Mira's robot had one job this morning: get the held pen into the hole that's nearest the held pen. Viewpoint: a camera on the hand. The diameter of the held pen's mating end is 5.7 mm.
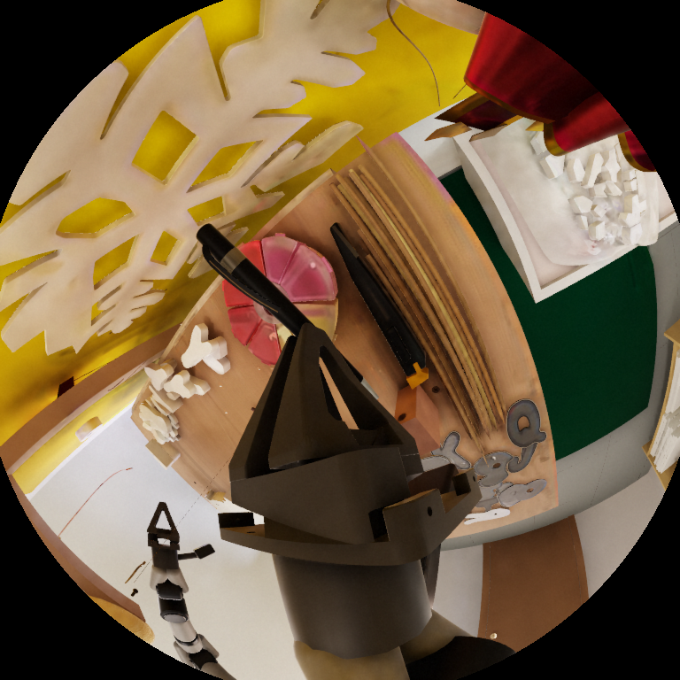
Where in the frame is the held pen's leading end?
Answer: (377, 398)
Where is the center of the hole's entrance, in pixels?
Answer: (401, 417)
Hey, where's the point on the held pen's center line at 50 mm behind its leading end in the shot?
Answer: (324, 349)
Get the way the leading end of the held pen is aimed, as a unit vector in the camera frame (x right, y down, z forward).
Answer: [0.67, 0.66, 0.33]
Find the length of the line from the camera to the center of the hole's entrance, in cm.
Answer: 17.8 cm
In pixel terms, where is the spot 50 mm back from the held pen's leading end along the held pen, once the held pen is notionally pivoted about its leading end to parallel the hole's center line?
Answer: (328, 341)
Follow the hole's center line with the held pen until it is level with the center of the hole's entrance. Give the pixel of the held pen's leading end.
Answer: (398, 422)
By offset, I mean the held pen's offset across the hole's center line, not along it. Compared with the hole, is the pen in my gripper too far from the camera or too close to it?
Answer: It's too close to the camera.
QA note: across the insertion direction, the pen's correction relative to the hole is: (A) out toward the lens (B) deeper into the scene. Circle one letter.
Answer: B
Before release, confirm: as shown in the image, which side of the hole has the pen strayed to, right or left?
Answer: Left
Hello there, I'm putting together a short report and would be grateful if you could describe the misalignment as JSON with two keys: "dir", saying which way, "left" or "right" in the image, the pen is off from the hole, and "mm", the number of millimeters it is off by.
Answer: {"dir": "left", "mm": 4.2}
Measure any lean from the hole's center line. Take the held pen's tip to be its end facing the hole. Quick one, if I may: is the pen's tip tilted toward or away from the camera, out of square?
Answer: Away
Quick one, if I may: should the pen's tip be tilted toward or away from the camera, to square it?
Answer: Toward
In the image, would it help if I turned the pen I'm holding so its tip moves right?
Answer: No
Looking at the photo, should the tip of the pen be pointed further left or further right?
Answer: It should be pointed further left.
